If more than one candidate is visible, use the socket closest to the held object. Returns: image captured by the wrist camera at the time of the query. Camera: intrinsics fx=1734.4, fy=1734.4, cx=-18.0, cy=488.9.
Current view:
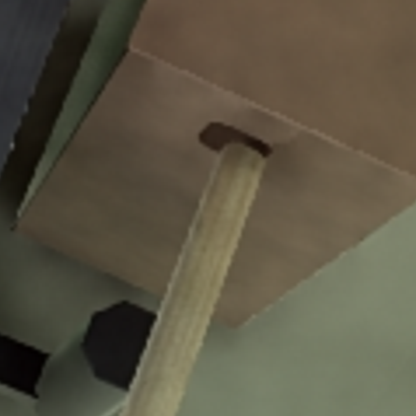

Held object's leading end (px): x=241, y=160
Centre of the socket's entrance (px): x=234, y=144
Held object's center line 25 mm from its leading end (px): x=204, y=259
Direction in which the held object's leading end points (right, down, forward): [0.32, -0.76, 0.56]
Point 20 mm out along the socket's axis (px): x=194, y=244
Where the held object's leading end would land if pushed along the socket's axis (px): x=249, y=140
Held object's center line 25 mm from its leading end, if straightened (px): x=190, y=288
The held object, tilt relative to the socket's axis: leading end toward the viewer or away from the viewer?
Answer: Away
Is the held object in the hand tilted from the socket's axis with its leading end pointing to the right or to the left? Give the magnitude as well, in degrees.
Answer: 0.9° left
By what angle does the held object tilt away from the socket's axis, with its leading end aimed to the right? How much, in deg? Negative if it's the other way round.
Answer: -0.9
